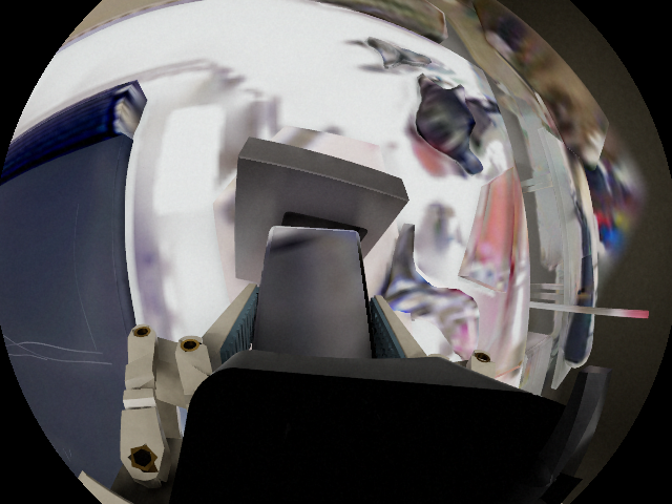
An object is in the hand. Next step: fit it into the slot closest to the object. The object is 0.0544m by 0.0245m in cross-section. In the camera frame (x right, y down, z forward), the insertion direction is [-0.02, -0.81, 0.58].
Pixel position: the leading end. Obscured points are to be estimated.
[313, 239]

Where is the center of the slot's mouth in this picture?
[323, 232]

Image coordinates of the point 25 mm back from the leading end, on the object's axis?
[313, 272]

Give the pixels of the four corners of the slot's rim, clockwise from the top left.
[285, 210], [369, 229], [354, 251], [278, 236]

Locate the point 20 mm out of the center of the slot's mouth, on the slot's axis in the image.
[322, 258]

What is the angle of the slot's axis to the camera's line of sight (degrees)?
49.7

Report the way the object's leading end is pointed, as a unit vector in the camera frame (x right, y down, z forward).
[-0.05, -0.76, 0.64]

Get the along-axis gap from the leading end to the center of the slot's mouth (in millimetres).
6.6

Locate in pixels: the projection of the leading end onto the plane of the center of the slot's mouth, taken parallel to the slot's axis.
[314, 231]

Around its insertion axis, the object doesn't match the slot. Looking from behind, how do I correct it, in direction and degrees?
Clockwise by 11.6°

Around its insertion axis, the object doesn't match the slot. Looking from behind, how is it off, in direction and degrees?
Counter-clockwise by 11.6°

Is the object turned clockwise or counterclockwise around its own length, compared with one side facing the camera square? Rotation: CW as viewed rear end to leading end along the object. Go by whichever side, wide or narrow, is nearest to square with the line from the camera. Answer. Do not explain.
Clockwise

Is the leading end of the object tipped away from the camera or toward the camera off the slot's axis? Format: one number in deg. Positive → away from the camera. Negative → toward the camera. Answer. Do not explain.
4.5
